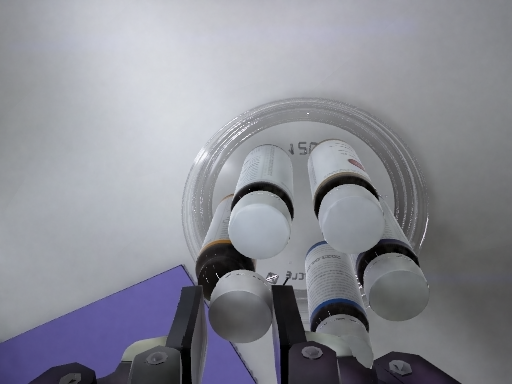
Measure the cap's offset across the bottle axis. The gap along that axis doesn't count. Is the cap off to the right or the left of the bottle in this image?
The right
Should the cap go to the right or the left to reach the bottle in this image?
The left
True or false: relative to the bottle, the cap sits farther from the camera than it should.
False
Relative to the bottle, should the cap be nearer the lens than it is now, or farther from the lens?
Farther
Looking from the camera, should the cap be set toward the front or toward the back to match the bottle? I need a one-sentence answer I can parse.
It should be set toward the back.
